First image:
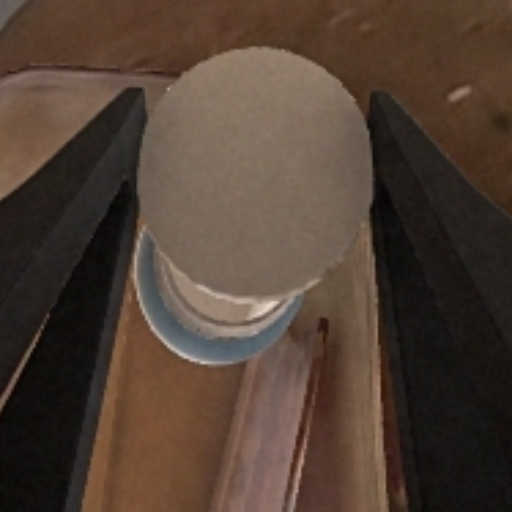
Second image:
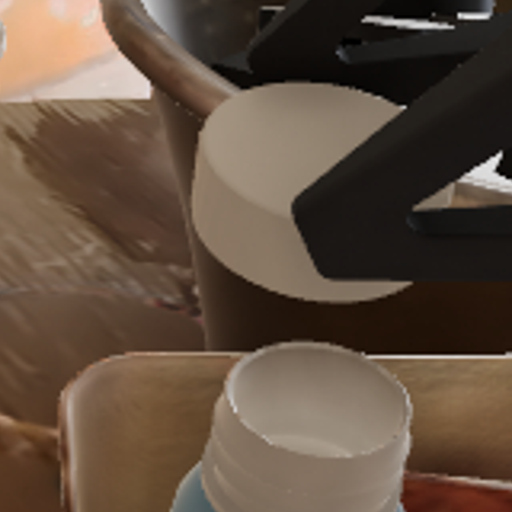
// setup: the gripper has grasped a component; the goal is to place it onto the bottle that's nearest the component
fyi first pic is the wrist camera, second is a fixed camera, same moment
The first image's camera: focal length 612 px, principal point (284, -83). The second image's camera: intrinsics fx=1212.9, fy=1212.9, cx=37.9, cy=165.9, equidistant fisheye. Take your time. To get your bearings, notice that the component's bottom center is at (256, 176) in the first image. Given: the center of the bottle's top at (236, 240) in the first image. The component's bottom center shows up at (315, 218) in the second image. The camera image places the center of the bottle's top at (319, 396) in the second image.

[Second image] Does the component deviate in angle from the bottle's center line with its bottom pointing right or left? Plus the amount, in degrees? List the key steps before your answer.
Bottom at (315, 218)
10 mm back along its center line: (325, 168)
If it were straight, that would be at (323, 164)
The difference has a component of 2.0 px right
At about 6.27 px/mm, that's 2.0 / 6.27 = 0.3 mm
Its top leans asin(0.3 / 10) = 2° that way, so its bottom points left
Answer: left, 2°
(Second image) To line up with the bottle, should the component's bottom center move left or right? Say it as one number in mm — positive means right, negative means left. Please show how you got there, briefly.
Bottom at (315, 218), bottle at (319, 396)
Gap along the axis ≈ 37.3 mm
Pushed straight on, it lands at (283, 397)
Its miss has a component of 34.6 px left
Scale that way ≈ 5.52 px/mm
Offset = 34.6 / 5.52 = 6.3 mm
Answer: 6.3
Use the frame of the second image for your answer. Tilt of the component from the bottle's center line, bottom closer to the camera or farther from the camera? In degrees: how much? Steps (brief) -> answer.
If it were straight, the component would be seen about 60° from end-on
It's seen about 53° from end-on
Its top leans 60 - 53 = 7° closer to the camera, so its bottom points farther from the camera
Answer: farther, 7°
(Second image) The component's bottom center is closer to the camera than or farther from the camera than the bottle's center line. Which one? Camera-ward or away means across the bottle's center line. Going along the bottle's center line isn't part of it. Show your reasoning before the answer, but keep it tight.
Bottom at (315, 218), bottle at (319, 396)
Gap along the axis ≈ 37.3 mm
Pushed straight on, it lands at (283, 397)
Its miss has a component of 7.6 px closer to the camera
Scale that way ≈ 3.41 px/mm
Offset = 7.6 / 3.41 = 2.2 mm
Answer: closer
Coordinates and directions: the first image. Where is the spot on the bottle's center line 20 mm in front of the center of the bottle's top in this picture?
(246, 228)
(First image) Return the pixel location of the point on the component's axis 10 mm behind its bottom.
(256, 163)
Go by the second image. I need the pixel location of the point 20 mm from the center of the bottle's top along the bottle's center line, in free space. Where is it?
(337, 305)
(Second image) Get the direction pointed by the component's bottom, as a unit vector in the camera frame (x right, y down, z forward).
[-0.02, 0.81, 0.58]
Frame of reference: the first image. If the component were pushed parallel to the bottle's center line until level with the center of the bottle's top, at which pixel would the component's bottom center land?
(237, 209)
